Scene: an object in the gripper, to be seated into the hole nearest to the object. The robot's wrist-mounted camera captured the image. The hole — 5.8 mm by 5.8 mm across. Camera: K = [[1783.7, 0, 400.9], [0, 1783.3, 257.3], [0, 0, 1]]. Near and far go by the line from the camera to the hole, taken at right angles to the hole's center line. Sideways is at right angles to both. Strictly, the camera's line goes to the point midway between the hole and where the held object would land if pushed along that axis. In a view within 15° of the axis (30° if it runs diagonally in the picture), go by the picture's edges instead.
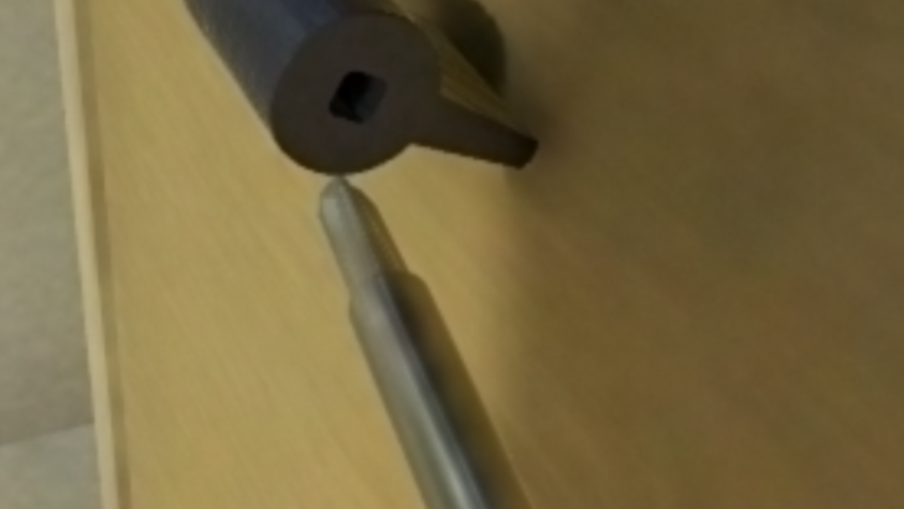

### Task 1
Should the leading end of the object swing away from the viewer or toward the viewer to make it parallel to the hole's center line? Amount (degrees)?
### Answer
toward, 6°
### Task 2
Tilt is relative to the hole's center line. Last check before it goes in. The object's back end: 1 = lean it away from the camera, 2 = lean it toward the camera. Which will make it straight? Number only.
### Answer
1
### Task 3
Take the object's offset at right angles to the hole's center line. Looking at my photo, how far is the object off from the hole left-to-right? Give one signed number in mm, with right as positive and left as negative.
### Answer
-7 mm
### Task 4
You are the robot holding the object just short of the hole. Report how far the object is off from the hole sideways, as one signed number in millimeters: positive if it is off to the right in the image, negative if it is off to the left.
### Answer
-7 mm
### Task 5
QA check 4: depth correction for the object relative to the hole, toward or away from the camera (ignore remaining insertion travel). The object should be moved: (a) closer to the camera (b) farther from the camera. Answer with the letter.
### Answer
b
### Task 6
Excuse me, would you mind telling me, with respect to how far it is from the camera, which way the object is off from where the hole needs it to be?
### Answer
Too near the camera
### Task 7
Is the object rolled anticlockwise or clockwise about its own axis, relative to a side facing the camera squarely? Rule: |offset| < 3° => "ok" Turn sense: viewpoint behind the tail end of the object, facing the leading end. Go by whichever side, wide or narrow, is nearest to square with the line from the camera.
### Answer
anticlockwise
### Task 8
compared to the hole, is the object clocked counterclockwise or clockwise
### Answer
clockwise
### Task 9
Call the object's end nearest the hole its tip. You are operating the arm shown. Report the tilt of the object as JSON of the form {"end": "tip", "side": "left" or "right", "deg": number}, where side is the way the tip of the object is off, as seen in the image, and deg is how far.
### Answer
{"end": "tip", "side": "right", "deg": 6}
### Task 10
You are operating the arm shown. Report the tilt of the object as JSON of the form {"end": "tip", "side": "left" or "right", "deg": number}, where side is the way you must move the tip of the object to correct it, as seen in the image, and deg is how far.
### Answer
{"end": "tip", "side": "left", "deg": 6}
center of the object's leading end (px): (334, 181)
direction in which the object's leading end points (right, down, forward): [-0.26, -0.54, 0.80]
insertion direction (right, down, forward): [-0.39, -0.55, 0.74]
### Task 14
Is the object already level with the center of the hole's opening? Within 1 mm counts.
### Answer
no
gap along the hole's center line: 15 mm
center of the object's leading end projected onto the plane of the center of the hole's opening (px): (282, 108)
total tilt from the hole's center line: 9°
